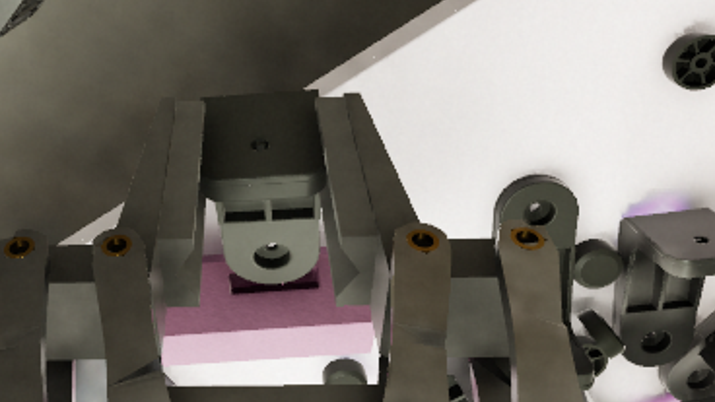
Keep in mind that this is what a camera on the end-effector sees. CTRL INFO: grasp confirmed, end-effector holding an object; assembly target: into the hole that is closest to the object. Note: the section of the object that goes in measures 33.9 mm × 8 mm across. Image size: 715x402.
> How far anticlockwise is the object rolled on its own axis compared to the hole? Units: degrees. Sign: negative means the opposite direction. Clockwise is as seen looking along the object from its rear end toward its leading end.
-1.9

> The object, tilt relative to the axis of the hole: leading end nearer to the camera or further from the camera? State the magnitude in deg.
Nearer, 13.9 degrees

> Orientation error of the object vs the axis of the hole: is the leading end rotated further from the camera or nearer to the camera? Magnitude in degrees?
Nearer, 13.9 degrees

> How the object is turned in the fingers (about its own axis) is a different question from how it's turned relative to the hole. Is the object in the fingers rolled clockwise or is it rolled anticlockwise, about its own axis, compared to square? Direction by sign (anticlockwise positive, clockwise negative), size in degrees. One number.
-0.4
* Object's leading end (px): (274, 277)
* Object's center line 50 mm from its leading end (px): (265, 179)
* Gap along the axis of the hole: 3 mm
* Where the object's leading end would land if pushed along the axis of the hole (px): (274, 281)
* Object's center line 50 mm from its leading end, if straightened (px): (267, 209)
